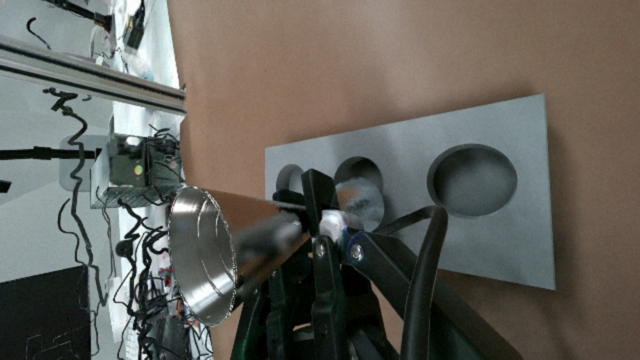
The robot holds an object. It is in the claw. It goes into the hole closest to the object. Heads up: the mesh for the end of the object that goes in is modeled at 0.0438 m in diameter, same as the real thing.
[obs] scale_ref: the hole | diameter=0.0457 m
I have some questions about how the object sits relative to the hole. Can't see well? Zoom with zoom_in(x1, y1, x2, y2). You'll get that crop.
zoom_in(140, 0, 480, 340)
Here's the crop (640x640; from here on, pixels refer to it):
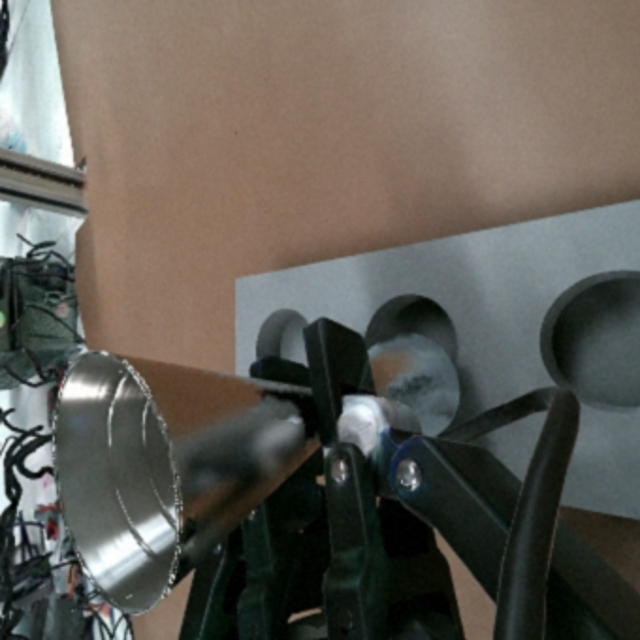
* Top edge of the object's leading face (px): (401, 332)
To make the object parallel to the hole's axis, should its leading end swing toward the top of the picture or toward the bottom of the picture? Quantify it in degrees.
Down, 5°
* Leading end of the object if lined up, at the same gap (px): (393, 346)
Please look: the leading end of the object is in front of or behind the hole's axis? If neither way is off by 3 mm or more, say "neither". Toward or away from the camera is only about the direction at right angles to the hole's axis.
In front
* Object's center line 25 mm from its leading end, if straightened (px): (372, 391)
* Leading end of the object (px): (407, 386)
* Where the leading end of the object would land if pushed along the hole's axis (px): (420, 385)
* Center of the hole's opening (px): (407, 347)
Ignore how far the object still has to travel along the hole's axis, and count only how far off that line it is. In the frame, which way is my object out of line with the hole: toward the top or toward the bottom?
bottom
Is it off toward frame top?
No
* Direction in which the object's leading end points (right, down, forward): [0.60, -0.05, 0.80]
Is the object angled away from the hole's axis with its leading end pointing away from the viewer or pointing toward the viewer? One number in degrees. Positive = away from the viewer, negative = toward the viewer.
1
